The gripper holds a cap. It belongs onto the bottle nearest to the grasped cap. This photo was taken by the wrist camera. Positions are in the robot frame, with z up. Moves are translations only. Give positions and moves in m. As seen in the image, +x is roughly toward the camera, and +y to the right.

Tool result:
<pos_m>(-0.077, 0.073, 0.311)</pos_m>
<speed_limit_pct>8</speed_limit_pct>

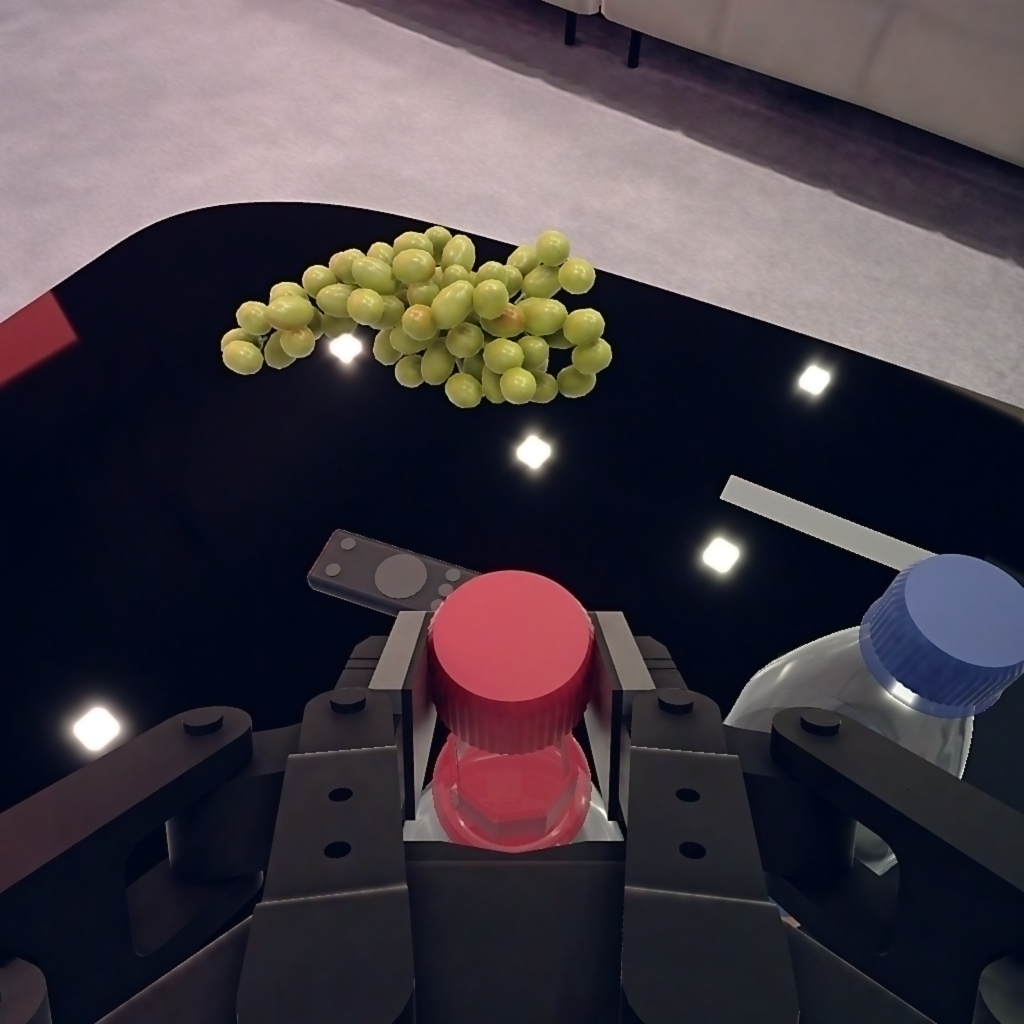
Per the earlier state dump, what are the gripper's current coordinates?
(-0.077, 0.073, 0.311)
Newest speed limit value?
8%
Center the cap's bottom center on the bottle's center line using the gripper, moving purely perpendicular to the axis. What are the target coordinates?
(-0.065, 0.072, 0.311)
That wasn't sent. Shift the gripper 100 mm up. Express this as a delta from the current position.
(0.000, 0.000, 0.100)
